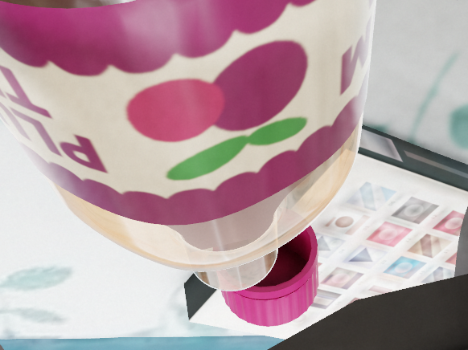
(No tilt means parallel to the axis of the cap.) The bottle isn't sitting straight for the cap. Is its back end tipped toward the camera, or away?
Toward
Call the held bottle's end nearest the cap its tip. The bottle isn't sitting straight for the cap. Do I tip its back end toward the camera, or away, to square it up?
Away
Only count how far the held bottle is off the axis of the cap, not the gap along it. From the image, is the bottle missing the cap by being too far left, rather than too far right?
Yes
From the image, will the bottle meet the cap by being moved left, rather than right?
No
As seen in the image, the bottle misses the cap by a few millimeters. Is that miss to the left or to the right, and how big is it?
To the left, 8.9 mm
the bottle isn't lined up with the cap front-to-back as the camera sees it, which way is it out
forward, toward the camera
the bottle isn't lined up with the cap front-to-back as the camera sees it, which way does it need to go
back, away from the camera
